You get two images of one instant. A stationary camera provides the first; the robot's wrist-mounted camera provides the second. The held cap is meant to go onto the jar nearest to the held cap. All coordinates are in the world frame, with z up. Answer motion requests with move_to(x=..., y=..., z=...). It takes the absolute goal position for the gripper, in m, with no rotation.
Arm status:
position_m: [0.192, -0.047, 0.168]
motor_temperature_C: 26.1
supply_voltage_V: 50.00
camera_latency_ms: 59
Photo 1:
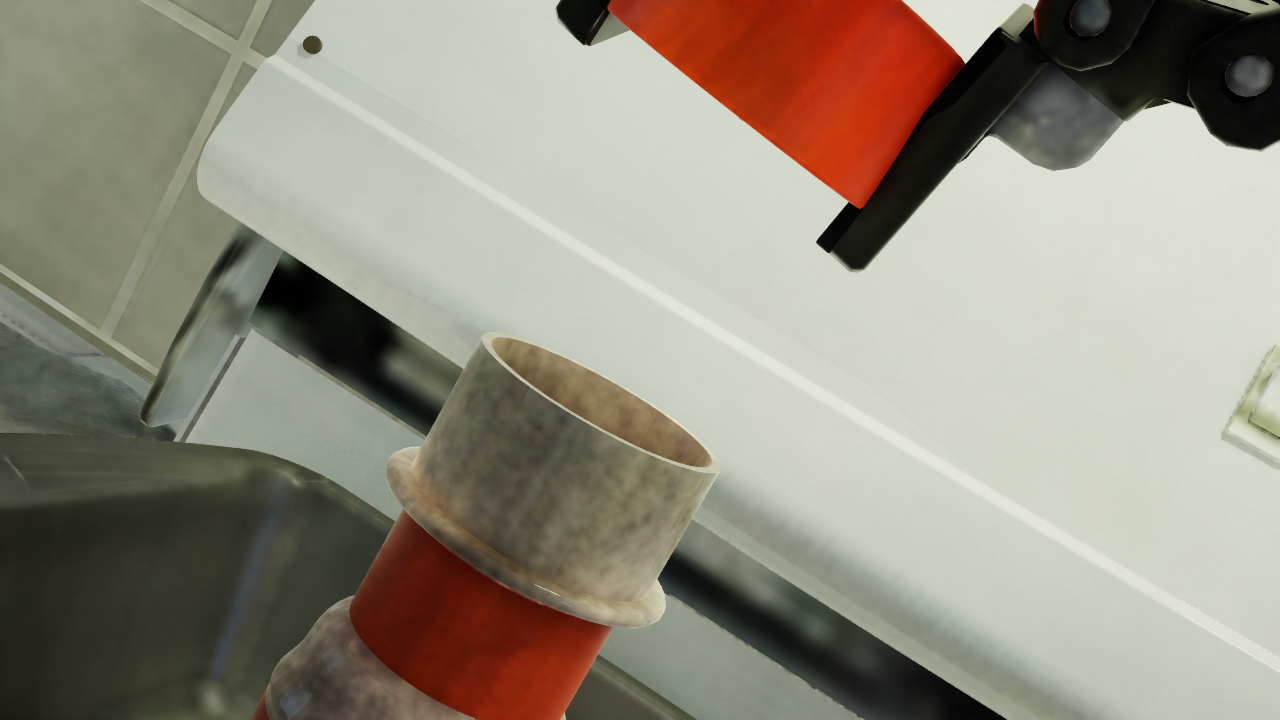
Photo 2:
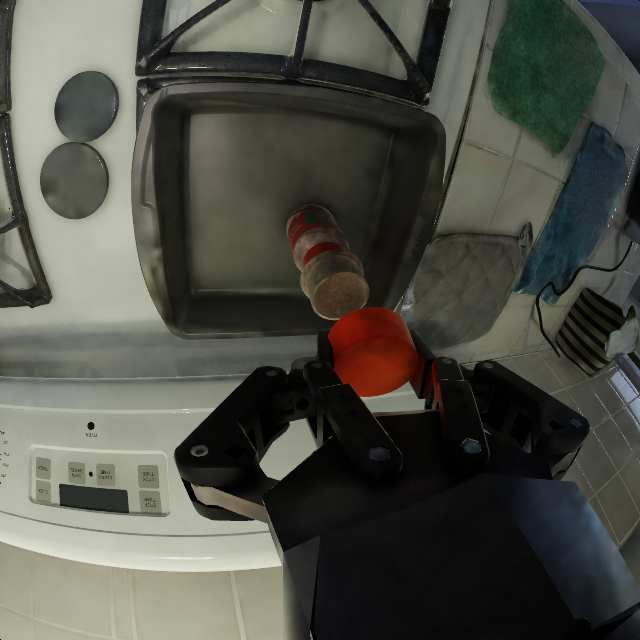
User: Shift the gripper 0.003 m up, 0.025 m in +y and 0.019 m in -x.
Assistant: move_to(x=0.173, y=-0.022, z=0.171)
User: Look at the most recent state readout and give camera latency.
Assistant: 59 ms
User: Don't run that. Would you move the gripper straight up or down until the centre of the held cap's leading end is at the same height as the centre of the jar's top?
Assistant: move_to(x=0.192, y=-0.047, z=0.124)
